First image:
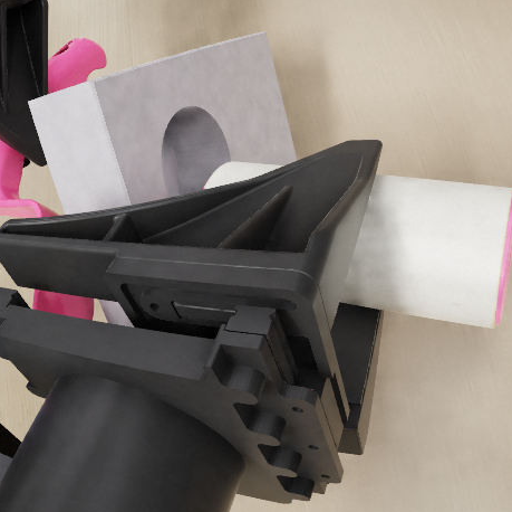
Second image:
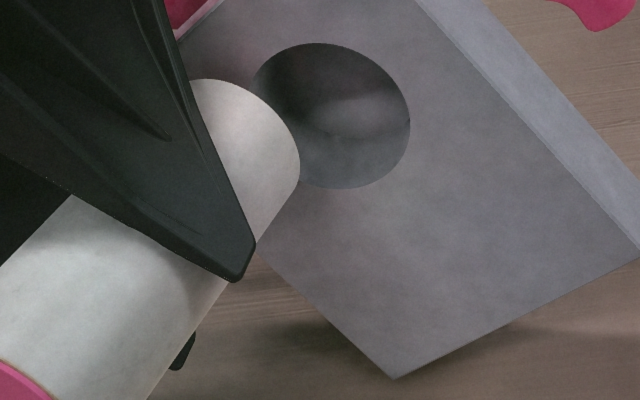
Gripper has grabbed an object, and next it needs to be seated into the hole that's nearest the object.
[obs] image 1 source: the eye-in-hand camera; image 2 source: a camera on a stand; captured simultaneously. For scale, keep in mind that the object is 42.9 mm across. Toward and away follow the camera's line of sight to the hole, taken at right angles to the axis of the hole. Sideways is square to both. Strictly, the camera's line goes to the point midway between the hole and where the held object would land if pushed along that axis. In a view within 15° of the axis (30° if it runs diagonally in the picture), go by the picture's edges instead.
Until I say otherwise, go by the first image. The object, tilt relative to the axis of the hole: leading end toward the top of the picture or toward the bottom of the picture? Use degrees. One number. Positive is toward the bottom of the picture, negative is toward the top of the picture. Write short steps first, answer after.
Leading end at (226, 219)
50 mm back along its center line: (355, 238)
If it were straight, that would be at (355, 210)
The difference has a component of 27.6 px toward the bottom of the picture
At about 3.05 px/mm, that's 27.6 / 3.05 = 9.0 mm
Its back end leans asin(9.0 / 50) = 10° that way, so its leading end points toward the top of the picture
Answer: -10

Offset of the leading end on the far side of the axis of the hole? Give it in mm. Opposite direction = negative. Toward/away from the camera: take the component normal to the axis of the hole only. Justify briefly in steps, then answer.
The first image: leading end at (226, 219), hole at (199, 165)
The second image: leading end at (231, 143), hole at (326, 119)
Let g be the gap along the axis, d the offset away from the first image's camera, and s the offset downward in the first image
s ≈ 21.6 mm
In the first image it looks 7.0 mm out along the axis: 0.82 g + 0.57 d - 0.03 s = 7.0
In the second image it looks -21.1 mm across the axis (right is positive): 0.74 d - 0.67 s = -21.1
Solving: g = 15.6 mm, d = -9.0 mm
Answer: -9.0
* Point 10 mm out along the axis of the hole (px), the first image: (220, 162)
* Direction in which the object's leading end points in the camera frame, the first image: [-0.89, -0.11, 0.44]
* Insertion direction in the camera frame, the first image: [-0.89, 0.07, 0.45]
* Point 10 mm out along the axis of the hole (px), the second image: (318, 138)
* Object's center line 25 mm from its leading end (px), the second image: (186, 197)
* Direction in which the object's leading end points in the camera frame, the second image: [0.40, -0.60, 0.69]
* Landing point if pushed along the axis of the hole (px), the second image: (248, 114)
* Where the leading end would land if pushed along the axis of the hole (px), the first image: (192, 222)
